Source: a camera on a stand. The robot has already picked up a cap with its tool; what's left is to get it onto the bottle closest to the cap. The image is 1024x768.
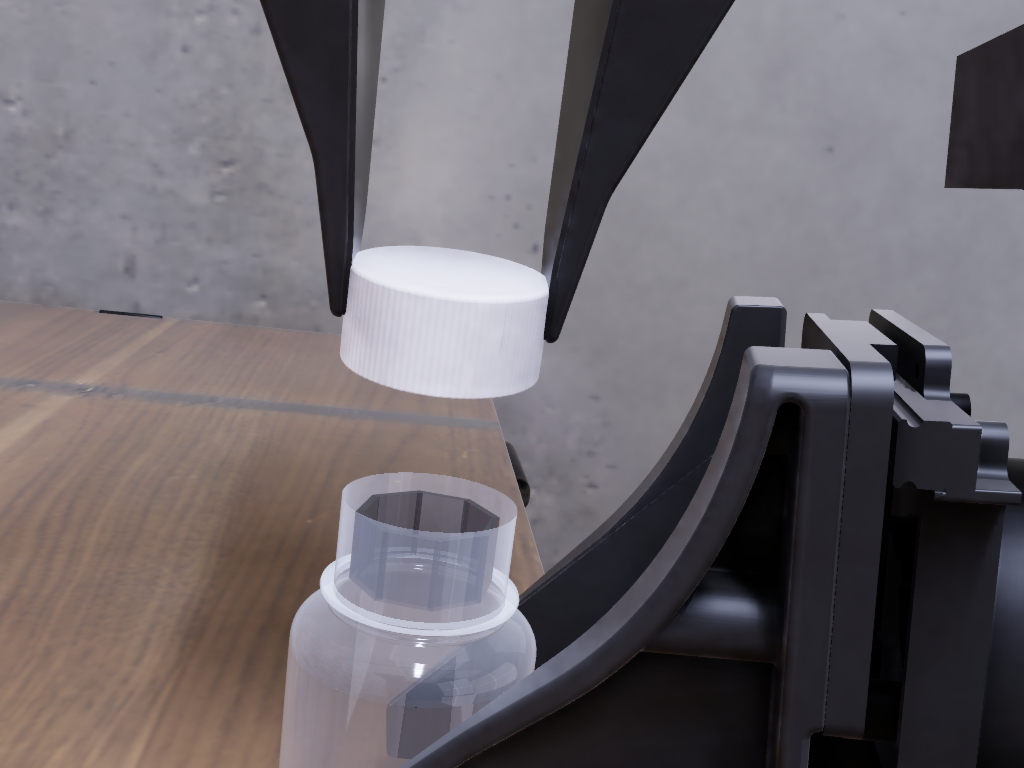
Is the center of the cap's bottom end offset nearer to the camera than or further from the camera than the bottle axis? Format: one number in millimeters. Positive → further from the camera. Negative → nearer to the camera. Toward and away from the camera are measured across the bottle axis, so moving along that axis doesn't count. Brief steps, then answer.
Bottom at (440, 363), bottle at (428, 513)
Gap along the axis ≈ 25.9 mm
Pushed straight on, it lands at (426, 495)
Its miss has a component of 18.3 px further from the camera
Scale that way ≈ 1.76 px/mm
Offset = 18.3 / 1.76 = 10.4 mm
Final answer: 10.4
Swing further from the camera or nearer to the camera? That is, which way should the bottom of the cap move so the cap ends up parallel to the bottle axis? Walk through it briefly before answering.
If it were straight, the cap would be seen about 79° from end-on
It's seen about 72° from end-on
Its upper end leans 79 - 72 = 7° nearer to the camera, so its bottom points further from the camera
Final answer: nearer
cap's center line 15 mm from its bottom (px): (449, 285)
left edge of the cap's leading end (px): (340, 350)
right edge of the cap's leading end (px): (538, 375)
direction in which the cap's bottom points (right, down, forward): [-0.14, 0.94, 0.33]
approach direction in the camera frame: [-0.12, 0.97, 0.21]
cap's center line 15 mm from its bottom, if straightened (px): (448, 283)
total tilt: 7°
